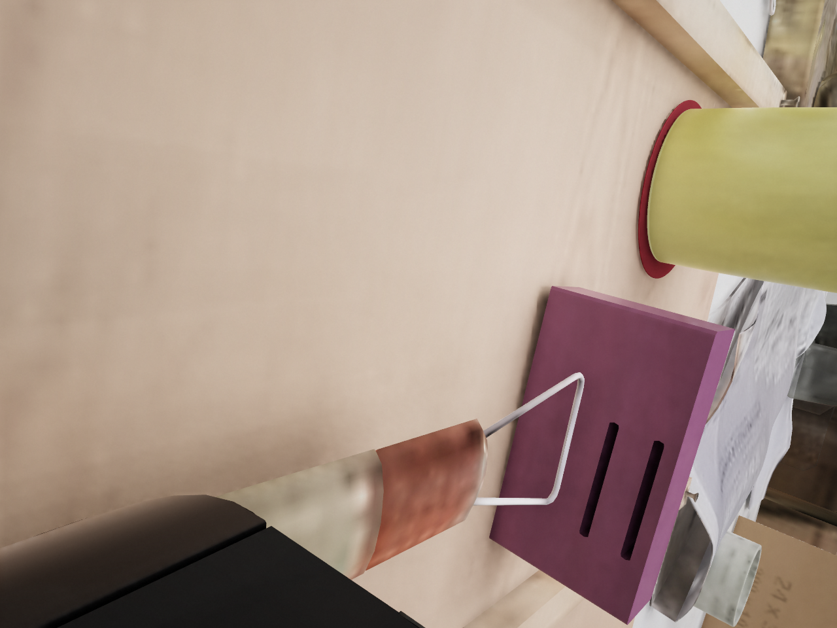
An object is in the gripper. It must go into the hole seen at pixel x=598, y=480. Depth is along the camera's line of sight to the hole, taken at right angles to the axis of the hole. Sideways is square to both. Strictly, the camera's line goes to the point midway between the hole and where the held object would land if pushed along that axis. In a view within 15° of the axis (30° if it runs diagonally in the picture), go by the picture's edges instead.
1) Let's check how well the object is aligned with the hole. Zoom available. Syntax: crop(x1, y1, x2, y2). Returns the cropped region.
crop(250, 148, 730, 628)
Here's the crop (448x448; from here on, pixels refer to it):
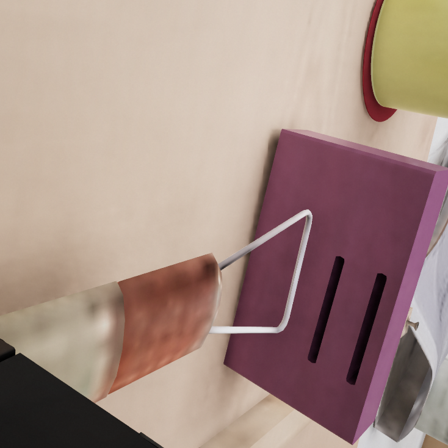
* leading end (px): [299, 269]
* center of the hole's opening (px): [325, 310]
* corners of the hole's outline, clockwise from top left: [336, 254], [345, 258], [315, 364], [306, 360]
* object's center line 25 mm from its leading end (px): [258, 287]
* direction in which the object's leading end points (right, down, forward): [0.67, -0.05, 0.74]
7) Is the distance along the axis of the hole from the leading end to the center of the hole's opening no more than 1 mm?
no
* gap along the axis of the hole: 34.5 mm
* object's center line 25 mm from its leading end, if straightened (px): [261, 284]
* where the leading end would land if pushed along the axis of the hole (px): [339, 253]
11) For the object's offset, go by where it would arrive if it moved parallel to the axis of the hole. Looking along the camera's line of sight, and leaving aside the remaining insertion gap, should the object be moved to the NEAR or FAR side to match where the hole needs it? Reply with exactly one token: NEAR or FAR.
FAR
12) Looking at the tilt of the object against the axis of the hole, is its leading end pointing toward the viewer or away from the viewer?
toward
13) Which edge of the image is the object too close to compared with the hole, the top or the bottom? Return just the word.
top
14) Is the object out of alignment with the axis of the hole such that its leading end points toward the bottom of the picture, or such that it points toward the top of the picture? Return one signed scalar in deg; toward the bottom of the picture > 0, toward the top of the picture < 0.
-1
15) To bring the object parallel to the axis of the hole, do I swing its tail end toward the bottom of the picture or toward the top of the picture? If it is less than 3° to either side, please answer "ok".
ok
